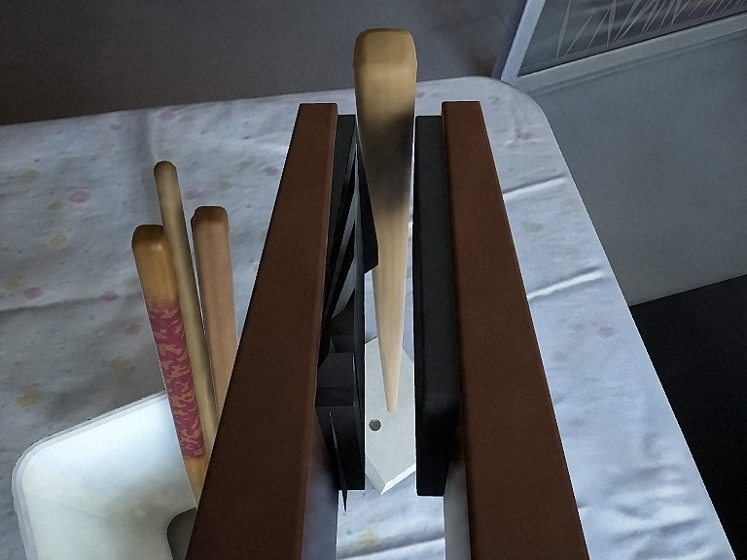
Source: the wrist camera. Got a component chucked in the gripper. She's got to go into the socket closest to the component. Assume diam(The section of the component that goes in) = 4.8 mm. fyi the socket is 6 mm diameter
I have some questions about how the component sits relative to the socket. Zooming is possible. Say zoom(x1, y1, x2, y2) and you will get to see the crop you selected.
zoom(330, 360, 430, 460)
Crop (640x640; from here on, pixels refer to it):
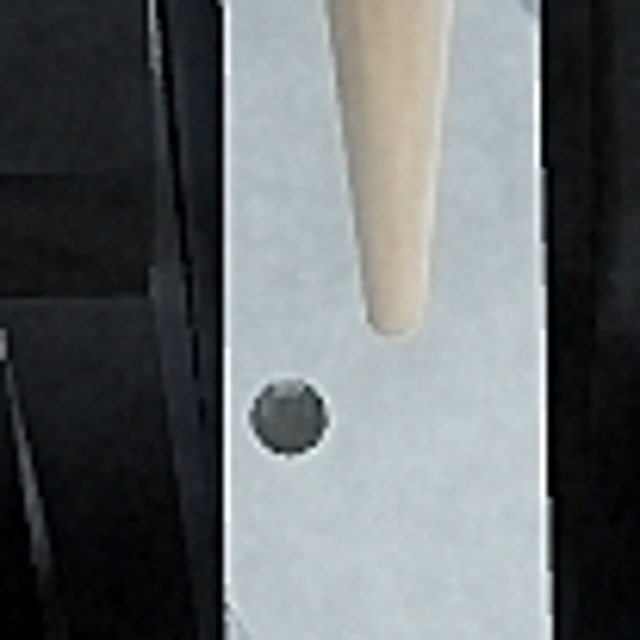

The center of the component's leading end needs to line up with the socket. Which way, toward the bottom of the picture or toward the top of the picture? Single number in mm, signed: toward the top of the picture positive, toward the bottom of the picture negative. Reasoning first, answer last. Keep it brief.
Bottom at [395, 312], socket at [289, 417]
Gap along the axis ≈ 18.0 mm
Pushed straight in, it lands at [372, 373]
Its miss has a component of 45.0 px toward the top of the picture
Scale that way ≈ 12.86 px/mm
Offset = 45.0 / 12.86 = 3.5 mm
Answer: -3.5

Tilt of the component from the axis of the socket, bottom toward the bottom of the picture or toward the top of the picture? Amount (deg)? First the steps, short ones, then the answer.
Bottom at [395, 312]
50 mm back along its center line: [392, 186]
If it were straight, that would be at [471, 103]
The difference has a component of 82.2 px toward the bottom of the picture
At about 15.49 px/mm, that's 82.2 / 15.49 = 5.3 mm
Its rear end leans asin(5.3 / 50) = 6° that way, so its bottom points toward the top of the picture
Answer: 6° up

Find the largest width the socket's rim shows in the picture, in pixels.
79

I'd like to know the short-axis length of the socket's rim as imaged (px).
76

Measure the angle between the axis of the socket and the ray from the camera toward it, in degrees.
14

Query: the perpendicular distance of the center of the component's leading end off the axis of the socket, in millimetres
7.4
